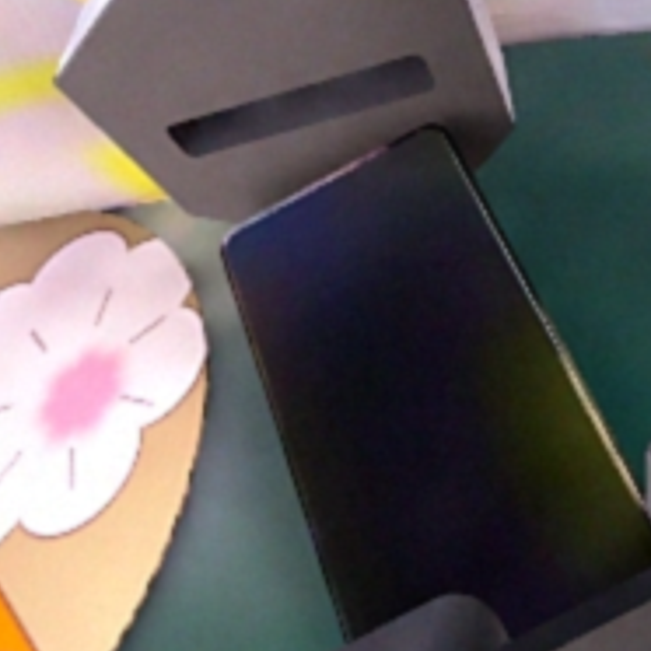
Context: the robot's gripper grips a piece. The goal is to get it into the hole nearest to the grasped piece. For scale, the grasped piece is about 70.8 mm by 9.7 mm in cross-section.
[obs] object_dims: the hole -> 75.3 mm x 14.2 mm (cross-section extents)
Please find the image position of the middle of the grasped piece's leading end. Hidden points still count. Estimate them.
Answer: [331, 180]
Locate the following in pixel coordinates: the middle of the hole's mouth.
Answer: [299, 108]
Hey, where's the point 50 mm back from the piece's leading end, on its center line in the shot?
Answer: [401, 342]
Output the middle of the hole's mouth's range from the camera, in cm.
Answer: 20.4 cm
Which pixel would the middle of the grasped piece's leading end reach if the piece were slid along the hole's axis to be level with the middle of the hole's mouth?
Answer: [333, 149]
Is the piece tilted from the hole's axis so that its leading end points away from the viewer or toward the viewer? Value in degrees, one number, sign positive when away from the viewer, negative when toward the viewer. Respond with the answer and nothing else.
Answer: -7
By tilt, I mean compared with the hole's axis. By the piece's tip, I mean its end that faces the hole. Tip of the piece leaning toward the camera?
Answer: Yes
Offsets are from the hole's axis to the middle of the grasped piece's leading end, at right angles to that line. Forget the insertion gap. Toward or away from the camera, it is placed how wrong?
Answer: Too far away from the camera
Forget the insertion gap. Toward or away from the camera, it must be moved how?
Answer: Toward the camera
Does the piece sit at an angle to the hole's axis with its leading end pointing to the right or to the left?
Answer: left
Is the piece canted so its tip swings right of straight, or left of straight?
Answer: Left
